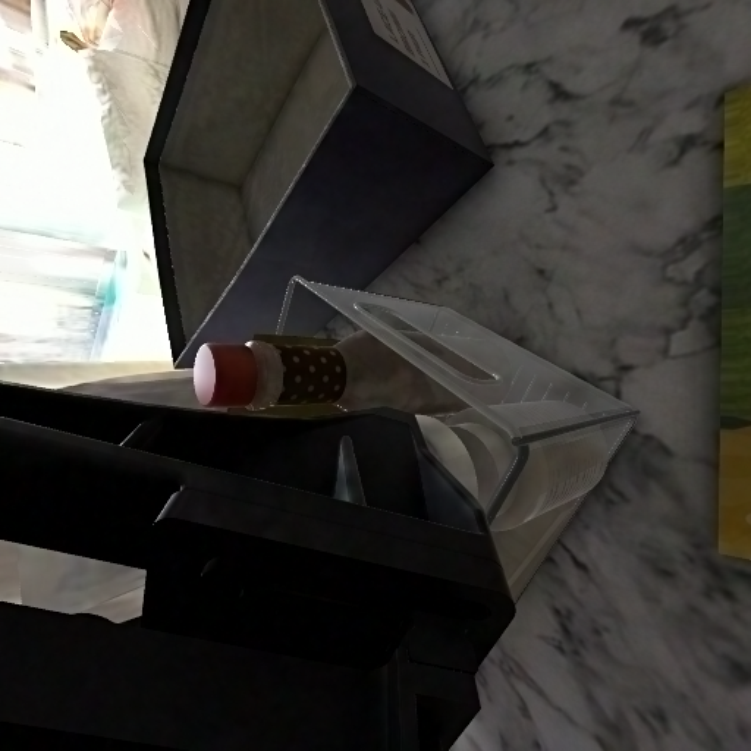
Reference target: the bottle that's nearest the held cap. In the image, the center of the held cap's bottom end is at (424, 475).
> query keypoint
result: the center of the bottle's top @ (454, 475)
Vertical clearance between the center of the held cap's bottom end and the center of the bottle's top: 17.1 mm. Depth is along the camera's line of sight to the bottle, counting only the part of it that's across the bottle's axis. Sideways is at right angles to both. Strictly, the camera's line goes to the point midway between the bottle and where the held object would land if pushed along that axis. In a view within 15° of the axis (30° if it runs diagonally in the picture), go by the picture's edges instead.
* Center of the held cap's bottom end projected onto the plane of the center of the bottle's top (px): (452, 468)
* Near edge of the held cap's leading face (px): (474, 461)
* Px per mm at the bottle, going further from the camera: 1.9
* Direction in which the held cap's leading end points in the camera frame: [0.71, -0.06, 0.70]
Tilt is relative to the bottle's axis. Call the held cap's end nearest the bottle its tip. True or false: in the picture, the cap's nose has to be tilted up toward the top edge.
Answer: False
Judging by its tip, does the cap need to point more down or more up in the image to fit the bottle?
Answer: down
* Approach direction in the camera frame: [0.74, 0.00, 0.68]
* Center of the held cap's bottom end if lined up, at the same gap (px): (426, 483)
